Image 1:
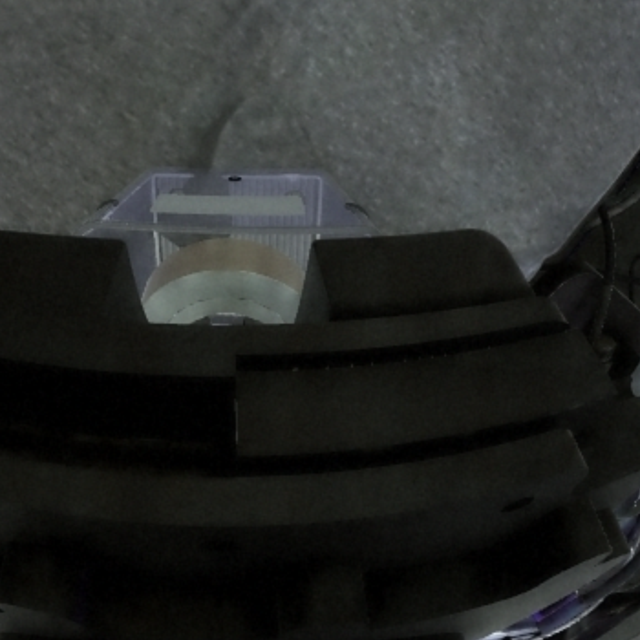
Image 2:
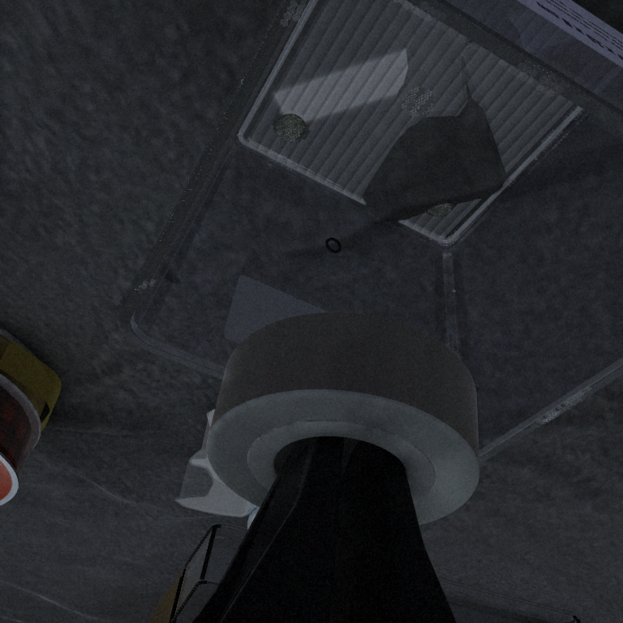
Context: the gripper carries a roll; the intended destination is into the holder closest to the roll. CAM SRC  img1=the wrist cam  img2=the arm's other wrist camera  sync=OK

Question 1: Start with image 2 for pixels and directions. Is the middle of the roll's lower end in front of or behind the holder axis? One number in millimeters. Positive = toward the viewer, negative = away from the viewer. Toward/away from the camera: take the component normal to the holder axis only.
-21
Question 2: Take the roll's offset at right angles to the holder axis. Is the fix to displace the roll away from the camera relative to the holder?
No
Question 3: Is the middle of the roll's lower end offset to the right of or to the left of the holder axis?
Left
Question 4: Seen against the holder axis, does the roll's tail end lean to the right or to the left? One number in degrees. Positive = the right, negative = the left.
-1
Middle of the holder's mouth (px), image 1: (229, 350)
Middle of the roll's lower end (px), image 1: (229, 311)
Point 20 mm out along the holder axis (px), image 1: (226, 390)
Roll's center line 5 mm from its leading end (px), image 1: (229, 321)
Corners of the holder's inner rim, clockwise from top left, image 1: (76, 226), (382, 231), (352, 433), (110, 426)
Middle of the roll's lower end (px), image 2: (348, 394)
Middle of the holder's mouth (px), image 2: (419, 297)
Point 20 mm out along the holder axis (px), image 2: (419, 377)
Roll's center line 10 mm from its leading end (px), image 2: (344, 434)
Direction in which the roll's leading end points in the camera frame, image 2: [0.12, -0.74, 0.66]
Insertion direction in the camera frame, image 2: [0.10, -0.74, 0.66]
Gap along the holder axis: 10 mm
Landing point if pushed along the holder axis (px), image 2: (351, 358)
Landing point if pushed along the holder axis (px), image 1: (231, 294)
